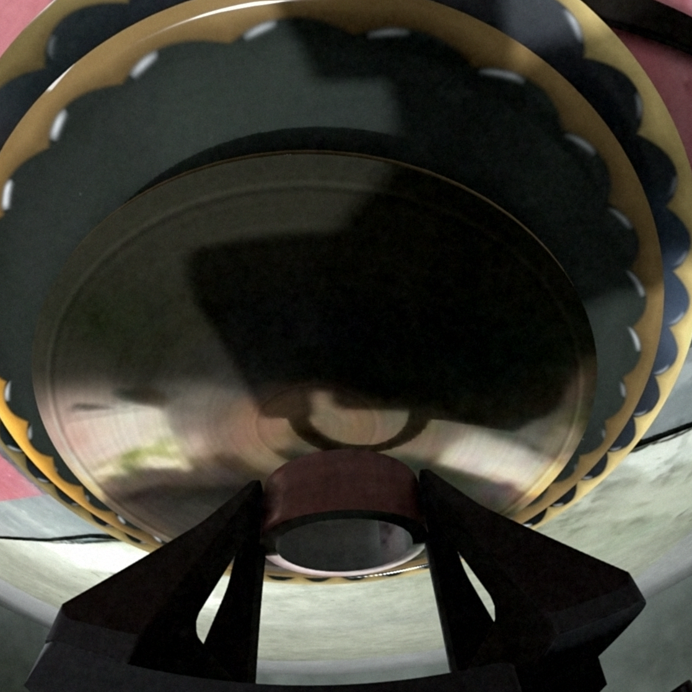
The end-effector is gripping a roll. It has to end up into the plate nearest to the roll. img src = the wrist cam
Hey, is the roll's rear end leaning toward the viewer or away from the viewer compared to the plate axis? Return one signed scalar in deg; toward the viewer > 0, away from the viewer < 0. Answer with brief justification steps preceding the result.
Leading end at (341, 496)
10 mm back along its center line: (343, 523)
If it were straight, that would be at (342, 523)
The difference has a component of 0.2 px toward the viewer
At about 1.36 px/mm, that's 0.2 / 1.36 = 0.1 mm
Its rear end leans asin(0.1 / 10) = 1° that way, so its leading end points away from the viewer
=> +1

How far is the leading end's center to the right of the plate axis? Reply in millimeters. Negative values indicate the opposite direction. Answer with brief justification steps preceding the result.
Leading end at (341, 496), plate at (313, 482)
Gap along the axis ≈ 11.8 mm
Pushed straight in, it lands at (340, 468)
Its miss has a component of 27.5 px to the right
Scale that way ≈ 2.75 px/mm
Offset = 27.5 / 2.75 = 10.0 mm
=> +10.0

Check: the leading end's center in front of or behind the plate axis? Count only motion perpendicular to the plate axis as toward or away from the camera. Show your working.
Leading end at (341, 496), plate at (313, 482)
Gap along the axis ≈ 11.8 mm
Pushed straight in, it lands at (340, 468)
Its miss has a component of 14.1 px toward the viewer
Scale that way ≈ 1.51 px/mm
Offset = 14.1 / 1.51 = 9.3 mm
=> in front
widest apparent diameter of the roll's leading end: 154 px
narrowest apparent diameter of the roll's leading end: 80 px
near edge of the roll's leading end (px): (344, 449)
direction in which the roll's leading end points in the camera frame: [-0.04, -0.68, 0.73]
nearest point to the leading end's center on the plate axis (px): (312, 510)
